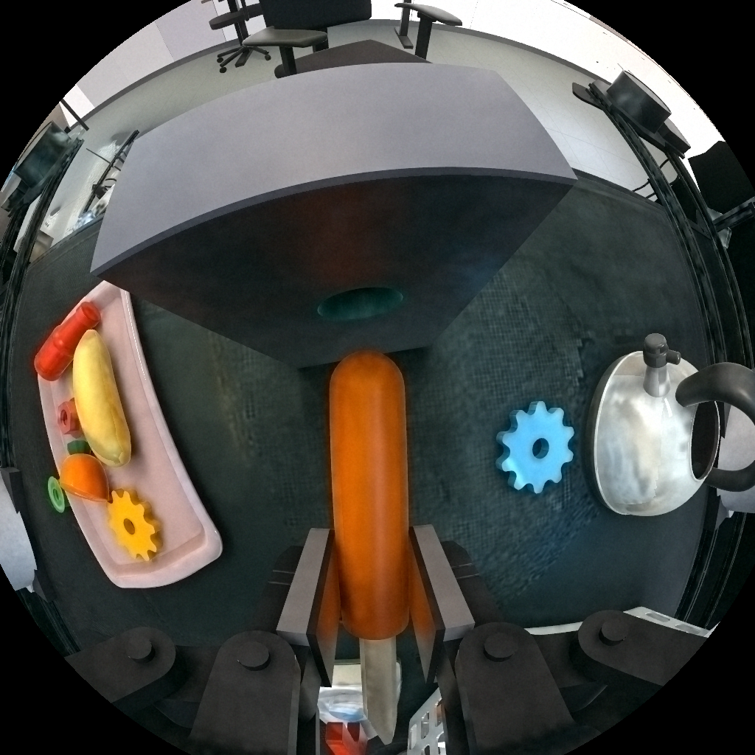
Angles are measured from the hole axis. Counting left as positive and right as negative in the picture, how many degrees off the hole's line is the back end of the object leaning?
8°
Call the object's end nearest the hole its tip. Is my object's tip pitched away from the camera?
Yes.
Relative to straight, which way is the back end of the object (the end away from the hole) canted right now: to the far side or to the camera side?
Camera side
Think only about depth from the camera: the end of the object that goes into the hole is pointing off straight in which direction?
Away from the camera
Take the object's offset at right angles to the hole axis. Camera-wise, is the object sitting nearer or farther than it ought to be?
farther
